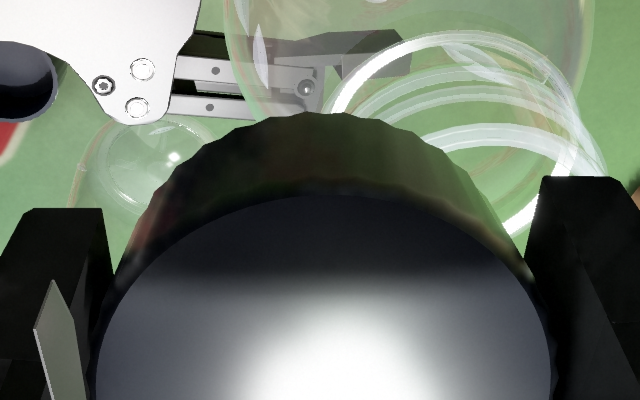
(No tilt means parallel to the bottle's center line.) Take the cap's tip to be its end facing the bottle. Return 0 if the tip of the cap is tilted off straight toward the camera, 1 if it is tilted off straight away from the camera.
1
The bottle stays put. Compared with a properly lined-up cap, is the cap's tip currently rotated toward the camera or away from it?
The tip is rotated 13° away from the camera.
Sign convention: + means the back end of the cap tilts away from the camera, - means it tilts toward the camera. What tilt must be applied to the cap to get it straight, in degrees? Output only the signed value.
+13
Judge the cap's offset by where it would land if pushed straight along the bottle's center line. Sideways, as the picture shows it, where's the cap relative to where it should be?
Too far left
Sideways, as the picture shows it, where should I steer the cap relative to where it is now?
Further right
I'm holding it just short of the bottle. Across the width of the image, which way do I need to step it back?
To the right.
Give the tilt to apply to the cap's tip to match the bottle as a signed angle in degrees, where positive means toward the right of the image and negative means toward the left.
+2°
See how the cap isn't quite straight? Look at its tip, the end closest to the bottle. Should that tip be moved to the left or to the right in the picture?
Right
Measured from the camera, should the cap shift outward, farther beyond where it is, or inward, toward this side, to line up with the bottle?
Outward
